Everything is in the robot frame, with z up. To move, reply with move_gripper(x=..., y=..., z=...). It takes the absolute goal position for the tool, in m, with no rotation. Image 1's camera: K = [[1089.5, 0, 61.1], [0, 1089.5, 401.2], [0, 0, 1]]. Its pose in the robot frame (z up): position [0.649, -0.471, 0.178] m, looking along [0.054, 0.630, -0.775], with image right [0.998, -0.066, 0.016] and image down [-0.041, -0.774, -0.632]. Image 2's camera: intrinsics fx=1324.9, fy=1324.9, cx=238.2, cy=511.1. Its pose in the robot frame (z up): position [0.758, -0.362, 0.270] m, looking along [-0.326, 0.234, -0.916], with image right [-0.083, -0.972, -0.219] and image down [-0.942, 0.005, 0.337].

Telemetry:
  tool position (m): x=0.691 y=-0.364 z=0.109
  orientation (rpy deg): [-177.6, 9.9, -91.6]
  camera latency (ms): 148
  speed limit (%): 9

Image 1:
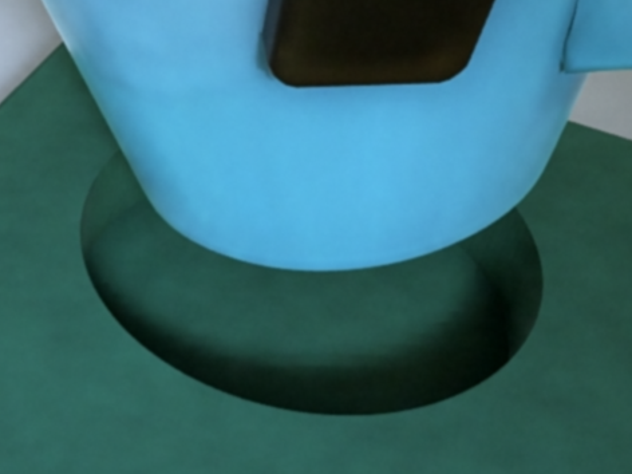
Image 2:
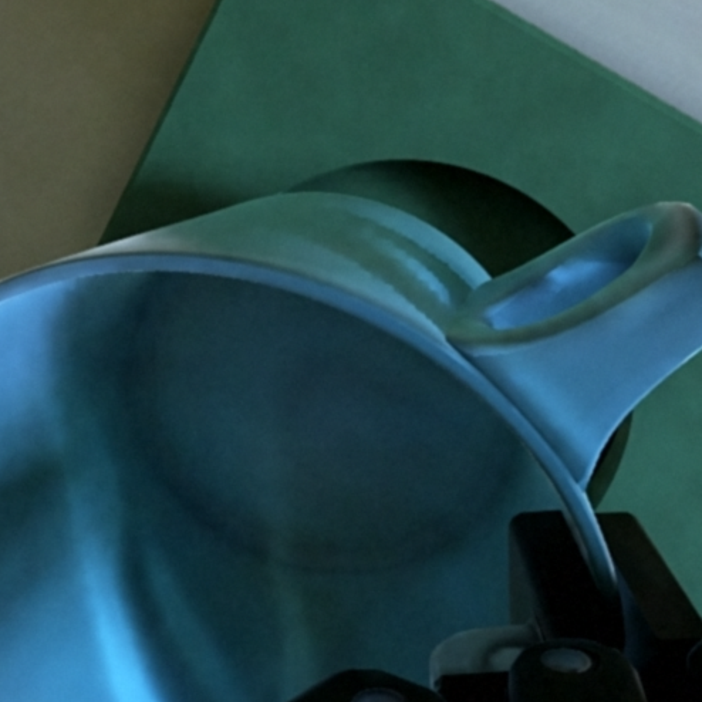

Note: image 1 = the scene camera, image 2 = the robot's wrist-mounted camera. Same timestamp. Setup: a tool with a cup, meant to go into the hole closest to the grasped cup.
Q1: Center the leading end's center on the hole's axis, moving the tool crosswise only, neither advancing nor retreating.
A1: move_gripper(x=0.686, y=-0.374, z=0.109)

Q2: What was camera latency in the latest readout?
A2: 148 ms
